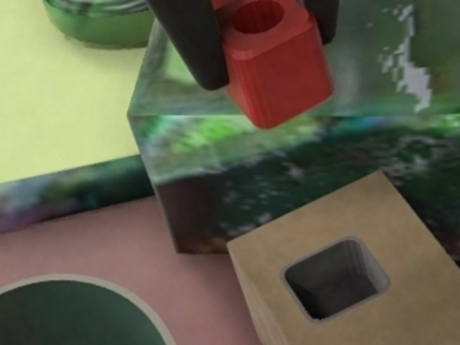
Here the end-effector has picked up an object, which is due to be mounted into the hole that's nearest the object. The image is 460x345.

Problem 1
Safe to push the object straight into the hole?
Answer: Not yet. Turn the object 3° clockwise, as seen from its rear end. Then push it straight in.
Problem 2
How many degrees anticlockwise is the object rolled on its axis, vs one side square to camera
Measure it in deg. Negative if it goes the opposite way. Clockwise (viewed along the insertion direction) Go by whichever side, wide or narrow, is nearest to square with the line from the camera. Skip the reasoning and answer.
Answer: 17
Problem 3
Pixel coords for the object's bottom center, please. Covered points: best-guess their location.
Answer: [281, 94]
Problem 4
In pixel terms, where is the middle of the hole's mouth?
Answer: [334, 278]
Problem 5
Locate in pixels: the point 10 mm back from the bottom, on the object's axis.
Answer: [262, 30]
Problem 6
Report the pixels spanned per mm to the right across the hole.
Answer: 7.4
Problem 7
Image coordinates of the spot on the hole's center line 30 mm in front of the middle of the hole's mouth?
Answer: [289, 115]
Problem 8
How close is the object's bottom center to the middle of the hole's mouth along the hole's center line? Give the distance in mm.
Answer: 33.7 mm
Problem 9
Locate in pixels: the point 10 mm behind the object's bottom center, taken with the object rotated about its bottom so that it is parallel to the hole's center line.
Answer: [263, 30]
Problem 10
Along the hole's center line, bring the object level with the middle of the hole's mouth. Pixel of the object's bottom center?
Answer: [333, 279]
